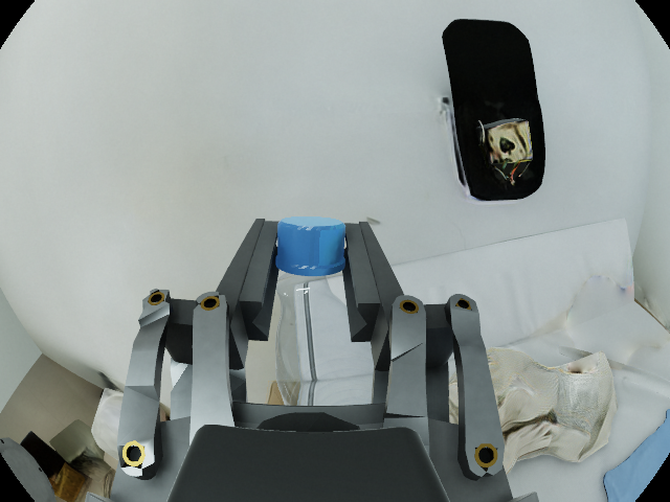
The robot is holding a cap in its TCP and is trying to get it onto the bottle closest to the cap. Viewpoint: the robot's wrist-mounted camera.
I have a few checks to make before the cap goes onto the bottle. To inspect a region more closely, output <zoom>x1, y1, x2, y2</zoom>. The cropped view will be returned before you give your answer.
<zoom>250, 190, 390, 330</zoom>
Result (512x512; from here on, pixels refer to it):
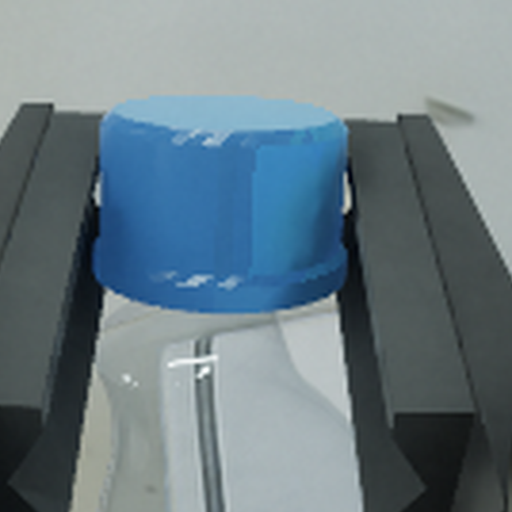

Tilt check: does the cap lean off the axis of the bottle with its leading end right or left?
Left

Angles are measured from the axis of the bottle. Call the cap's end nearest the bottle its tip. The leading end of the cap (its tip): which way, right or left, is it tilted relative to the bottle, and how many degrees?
Left, 17°

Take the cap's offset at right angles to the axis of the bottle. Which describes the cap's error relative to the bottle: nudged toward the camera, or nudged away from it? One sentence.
It's nudged toward the camera.

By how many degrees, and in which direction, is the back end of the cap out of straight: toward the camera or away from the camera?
8°, away from the camera
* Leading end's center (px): (219, 269)
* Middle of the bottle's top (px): (182, 325)
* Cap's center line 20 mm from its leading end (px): (224, 117)
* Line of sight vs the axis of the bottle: 60 degrees
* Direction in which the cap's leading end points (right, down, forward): [-0.05, 0.96, 0.26]
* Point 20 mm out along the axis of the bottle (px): (142, 195)
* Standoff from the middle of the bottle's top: 8.1 mm
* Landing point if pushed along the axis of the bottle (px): (234, 321)
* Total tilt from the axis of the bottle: 19 degrees
